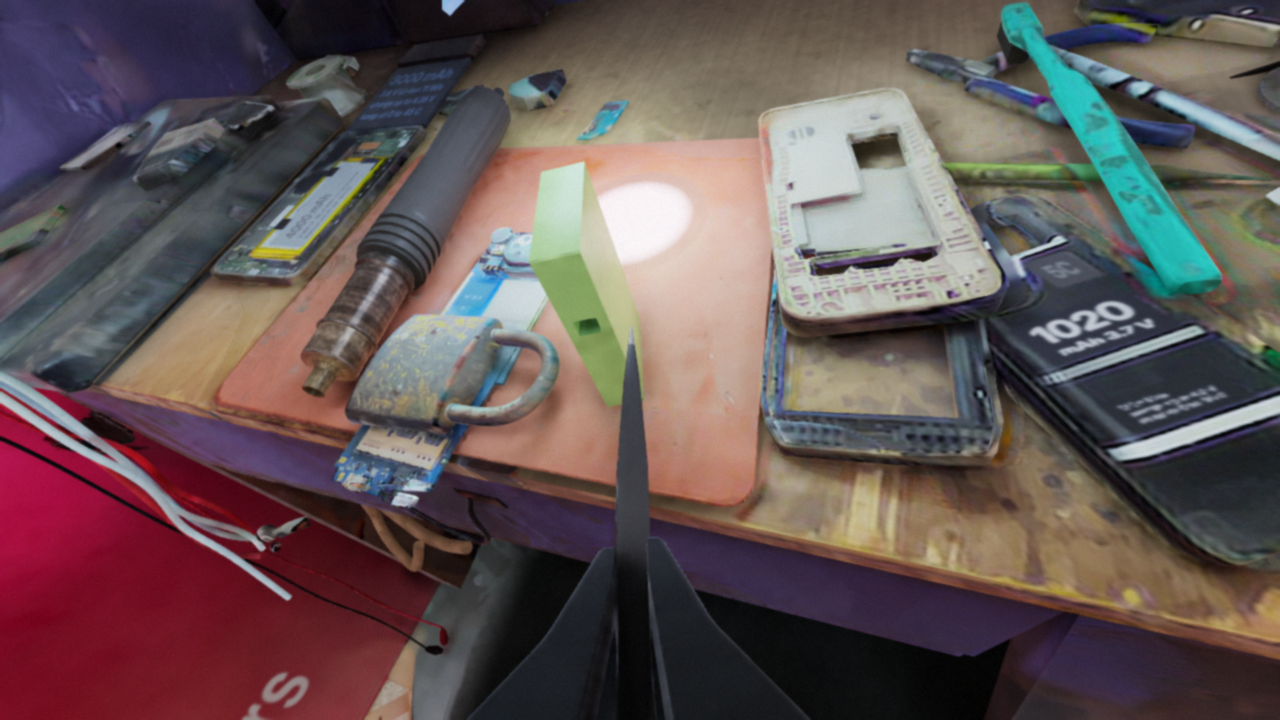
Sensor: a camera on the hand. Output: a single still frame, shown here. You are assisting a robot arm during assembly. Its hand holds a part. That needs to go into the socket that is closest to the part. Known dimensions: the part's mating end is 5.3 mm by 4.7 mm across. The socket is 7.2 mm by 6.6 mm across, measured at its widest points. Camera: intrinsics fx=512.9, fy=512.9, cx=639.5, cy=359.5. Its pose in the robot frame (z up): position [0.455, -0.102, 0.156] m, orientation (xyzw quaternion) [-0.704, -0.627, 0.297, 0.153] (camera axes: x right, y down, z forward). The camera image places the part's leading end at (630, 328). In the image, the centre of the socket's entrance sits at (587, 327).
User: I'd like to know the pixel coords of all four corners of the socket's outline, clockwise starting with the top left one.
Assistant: (572, 322), (595, 317), (602, 331), (579, 336)
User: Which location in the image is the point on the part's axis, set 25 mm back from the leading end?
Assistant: (631, 401)
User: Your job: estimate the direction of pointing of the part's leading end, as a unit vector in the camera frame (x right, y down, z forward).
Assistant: [-0.01, -0.81, 0.59]
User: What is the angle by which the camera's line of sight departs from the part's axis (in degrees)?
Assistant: 50
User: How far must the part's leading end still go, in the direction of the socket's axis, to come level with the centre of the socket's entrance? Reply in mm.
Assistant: 2.5 mm
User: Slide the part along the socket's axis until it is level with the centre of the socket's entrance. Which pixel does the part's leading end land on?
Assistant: (630, 322)
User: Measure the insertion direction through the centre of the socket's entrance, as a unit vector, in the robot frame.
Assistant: [-1.00, 0.00, 0.00]
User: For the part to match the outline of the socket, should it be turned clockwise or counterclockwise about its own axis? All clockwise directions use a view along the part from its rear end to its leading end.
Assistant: Counterclockwise
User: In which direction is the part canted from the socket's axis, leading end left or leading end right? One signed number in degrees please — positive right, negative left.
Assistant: +1
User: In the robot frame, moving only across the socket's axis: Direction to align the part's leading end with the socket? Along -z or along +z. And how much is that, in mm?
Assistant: 1.3 mm +z
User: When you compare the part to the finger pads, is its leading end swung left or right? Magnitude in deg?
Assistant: 1° right
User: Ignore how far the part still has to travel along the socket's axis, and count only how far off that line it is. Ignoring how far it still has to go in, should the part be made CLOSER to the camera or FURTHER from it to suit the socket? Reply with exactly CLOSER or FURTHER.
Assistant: FURTHER
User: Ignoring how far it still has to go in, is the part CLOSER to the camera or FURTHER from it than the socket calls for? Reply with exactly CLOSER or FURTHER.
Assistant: CLOSER
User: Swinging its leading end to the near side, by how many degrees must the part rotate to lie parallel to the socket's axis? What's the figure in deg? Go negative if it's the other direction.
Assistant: -1
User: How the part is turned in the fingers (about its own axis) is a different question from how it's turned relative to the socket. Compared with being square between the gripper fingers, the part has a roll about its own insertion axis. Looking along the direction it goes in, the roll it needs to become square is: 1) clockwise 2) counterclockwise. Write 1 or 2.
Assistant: 2
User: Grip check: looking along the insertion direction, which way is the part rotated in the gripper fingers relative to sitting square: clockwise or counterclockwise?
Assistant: Clockwise
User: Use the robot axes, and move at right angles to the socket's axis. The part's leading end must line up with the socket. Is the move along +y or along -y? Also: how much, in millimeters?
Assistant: 12.8 mm -y
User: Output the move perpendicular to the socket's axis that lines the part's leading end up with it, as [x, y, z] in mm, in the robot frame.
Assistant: [0.0, -12.8, 1.3]
